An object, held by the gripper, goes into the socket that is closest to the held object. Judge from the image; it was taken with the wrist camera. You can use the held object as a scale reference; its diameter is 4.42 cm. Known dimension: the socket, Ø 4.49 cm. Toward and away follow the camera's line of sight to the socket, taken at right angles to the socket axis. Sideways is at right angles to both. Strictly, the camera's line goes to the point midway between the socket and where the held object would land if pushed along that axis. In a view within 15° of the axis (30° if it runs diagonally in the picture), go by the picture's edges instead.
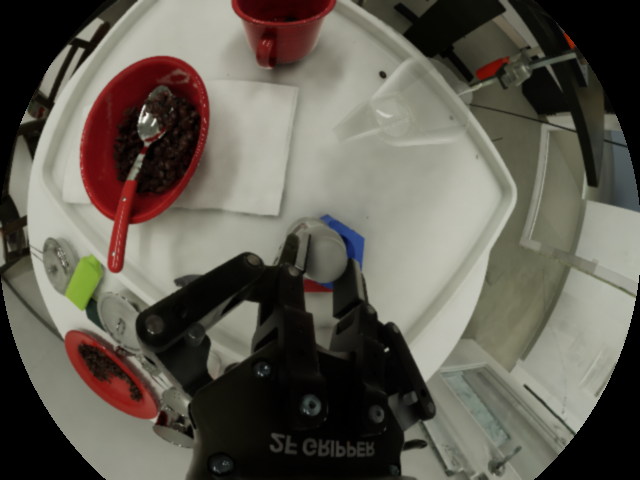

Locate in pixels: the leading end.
(308, 240)
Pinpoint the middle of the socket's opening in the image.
(332, 256)
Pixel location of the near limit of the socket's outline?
(322, 236)
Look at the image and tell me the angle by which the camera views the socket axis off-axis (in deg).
22
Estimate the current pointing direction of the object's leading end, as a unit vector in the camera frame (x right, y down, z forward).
[-0.20, -0.19, 0.96]
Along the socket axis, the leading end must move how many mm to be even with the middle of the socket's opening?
Hard to tell from this far: probably 0 to 11 mm. A closer look would settle it.
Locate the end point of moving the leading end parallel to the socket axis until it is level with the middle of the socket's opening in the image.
(308, 239)
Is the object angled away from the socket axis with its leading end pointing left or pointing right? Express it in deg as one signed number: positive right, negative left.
-4
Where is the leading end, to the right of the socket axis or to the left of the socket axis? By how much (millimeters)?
12.3 mm left
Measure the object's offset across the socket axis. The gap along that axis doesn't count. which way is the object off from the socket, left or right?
left
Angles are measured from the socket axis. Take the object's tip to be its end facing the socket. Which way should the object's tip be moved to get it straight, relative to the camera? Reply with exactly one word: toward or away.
toward
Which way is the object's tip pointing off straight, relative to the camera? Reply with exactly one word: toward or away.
away
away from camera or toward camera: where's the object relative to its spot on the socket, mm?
toward camera, 26.6 mm
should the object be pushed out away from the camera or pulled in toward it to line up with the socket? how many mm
pushed out away from the camera, 26.6 mm
